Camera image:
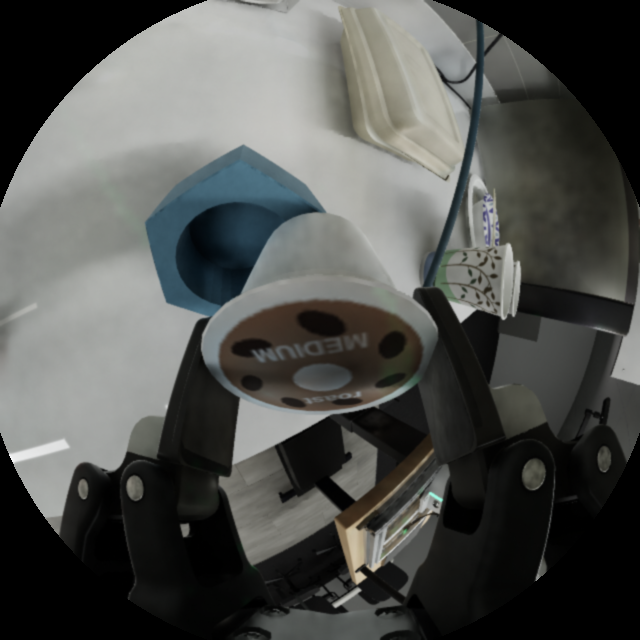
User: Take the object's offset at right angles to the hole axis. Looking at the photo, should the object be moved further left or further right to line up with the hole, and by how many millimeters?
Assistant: Further left, 27.7 mm

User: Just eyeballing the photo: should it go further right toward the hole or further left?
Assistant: It should go further left.

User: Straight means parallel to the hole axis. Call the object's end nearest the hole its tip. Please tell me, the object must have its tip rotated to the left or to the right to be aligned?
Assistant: To the left.

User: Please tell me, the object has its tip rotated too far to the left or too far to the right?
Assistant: Too far to the right.

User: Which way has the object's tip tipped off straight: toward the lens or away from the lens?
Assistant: Away from the lens, by 4°.

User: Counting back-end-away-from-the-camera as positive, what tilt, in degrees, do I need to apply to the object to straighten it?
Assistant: 4 degrees

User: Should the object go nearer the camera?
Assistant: Yes

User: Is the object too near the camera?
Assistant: No

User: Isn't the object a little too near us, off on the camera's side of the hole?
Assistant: No
